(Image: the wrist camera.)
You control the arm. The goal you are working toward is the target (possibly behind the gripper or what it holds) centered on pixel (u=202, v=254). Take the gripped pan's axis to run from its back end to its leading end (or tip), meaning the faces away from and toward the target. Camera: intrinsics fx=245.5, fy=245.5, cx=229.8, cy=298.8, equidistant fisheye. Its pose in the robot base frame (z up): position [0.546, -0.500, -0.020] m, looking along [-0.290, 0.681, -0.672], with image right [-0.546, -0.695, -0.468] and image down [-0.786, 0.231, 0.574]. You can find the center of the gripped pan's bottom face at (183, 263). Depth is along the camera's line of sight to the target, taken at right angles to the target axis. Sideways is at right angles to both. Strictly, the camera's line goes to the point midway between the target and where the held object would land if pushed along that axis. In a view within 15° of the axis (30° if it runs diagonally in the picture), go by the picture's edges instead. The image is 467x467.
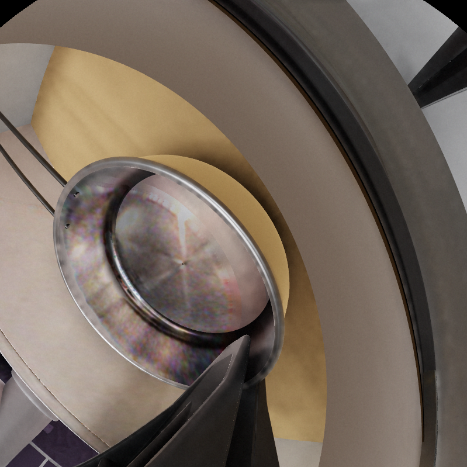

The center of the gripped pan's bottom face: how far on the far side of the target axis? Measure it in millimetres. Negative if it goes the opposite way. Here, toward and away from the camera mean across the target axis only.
0

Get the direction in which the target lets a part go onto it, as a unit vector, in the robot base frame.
[0.00, 0.00, -1.00]

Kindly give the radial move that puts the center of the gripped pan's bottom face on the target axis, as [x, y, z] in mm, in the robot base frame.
[-2.3, -0.4, 0.0]

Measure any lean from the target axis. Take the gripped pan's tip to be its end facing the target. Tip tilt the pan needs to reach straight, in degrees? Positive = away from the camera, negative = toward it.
-6°

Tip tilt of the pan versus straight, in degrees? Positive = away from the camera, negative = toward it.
+6°

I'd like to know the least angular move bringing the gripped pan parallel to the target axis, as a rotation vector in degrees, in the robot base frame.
[-6, 3, 0]

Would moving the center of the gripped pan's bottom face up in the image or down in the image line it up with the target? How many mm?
Down, 2 mm
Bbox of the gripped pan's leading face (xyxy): [112, 162, 282, 336]
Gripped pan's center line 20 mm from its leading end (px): (157, 288)
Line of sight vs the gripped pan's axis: 44°
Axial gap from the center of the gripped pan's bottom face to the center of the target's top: 12 mm
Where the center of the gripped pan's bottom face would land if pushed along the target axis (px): (198, 250)
